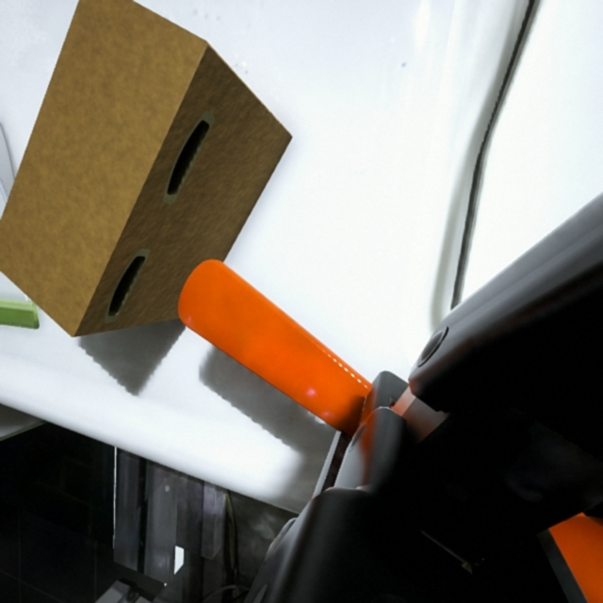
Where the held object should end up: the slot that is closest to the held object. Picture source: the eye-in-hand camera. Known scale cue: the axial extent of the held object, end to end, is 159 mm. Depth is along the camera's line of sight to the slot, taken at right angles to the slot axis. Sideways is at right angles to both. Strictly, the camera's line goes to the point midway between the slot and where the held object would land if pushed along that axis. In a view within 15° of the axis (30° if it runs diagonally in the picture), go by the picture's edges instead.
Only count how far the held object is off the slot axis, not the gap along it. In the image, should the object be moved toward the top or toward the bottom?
Bottom
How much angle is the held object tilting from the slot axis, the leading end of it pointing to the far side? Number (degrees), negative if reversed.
0
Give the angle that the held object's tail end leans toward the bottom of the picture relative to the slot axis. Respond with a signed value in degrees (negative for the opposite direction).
-1
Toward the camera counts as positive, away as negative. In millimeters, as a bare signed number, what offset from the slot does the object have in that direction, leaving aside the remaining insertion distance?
7
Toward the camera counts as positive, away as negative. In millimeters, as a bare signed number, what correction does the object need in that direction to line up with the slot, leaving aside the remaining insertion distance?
-7
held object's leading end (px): (187, 283)
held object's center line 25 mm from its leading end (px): (251, 330)
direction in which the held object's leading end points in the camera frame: [-0.80, -0.56, 0.21]
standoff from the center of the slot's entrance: 20 mm
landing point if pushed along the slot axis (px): (143, 248)
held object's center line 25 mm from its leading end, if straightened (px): (250, 332)
